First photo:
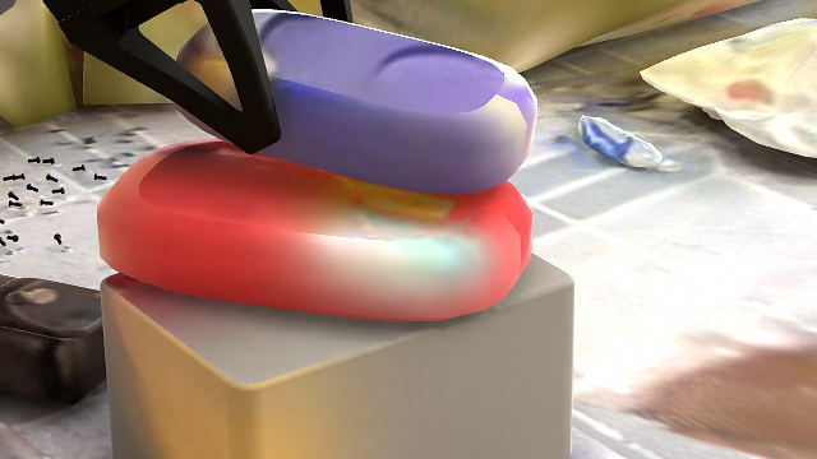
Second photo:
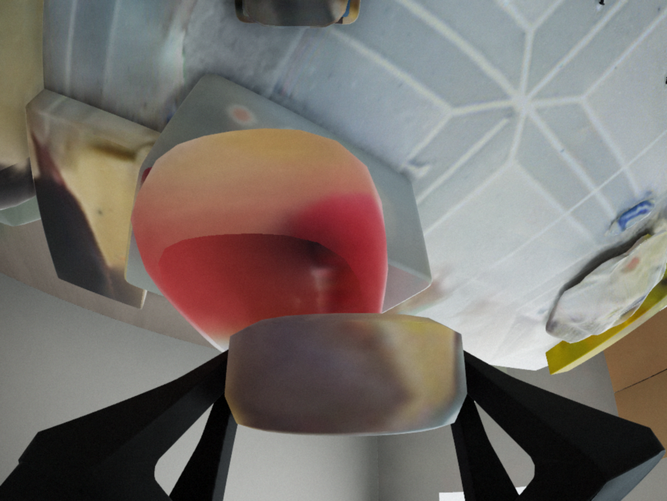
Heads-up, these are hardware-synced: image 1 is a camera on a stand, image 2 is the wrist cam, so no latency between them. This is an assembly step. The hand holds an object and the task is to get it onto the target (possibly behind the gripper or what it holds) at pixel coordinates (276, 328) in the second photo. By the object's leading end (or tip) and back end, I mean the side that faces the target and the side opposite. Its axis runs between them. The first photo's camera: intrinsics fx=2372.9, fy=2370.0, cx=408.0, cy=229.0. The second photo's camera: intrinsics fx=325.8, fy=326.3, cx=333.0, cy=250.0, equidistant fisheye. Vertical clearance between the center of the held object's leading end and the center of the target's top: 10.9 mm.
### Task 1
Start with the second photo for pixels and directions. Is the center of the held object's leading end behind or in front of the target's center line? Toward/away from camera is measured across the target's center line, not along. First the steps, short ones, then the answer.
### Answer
The second photo: leading end at [343, 357], target at [276, 328]
The first photo: leading end at [349, 132], target at [311, 188]
Let g be the gap along the axis, d the offset away from the second photo's camera, and s the offset to the right in the second photo
s ≈ 27.8 mm
In the second photo it looks 9.4 mm out along the axis: 0.93 g + 0.37 d - 0.04 s = 9.4
In the first photo it looks 14.4 mm across the axis (right is positive): 0.88 d + 0.48 s = 14.4
Solving: g = 10.8 mm, d = 1.2 mm
Answer: Behind
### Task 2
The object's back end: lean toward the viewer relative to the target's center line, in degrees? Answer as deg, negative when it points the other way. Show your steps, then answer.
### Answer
If it were straight, the object would be seen about 73° from end-on
It's seen about 80° from end-on
Its back end leans 80 - 73 = 7° away from the viewer, so its leading end points toward the viewer
Answer: -7
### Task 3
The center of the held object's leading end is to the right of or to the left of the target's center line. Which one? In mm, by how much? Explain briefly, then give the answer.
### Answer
Leading end at [343, 357], target at [276, 328]
Gap along the axis ≈ 10.9 mm
Pushed straight on, it lands at [343, 332]
Its miss has a component of 67.4 px to the right
Scale that way ≈ 2.42 px/mm
Offset = 67.4 / 2.42 = 27.9 mm
Answer: Right, 27.9 mm
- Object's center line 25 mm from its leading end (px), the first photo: [355, 70]
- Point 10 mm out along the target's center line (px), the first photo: [310, 162]
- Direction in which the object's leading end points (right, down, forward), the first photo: [-0.10, 0.88, 0.47]
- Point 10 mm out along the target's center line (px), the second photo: [274, 351]
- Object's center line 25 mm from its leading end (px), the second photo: [343, 418]
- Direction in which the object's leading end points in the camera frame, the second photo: [0.01, -0.87, 0.48]
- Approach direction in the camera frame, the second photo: [0.00, -0.81, 0.59]
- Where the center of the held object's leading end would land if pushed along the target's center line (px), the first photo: [349, 160]
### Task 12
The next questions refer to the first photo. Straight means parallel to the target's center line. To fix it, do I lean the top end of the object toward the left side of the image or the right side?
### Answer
Left side
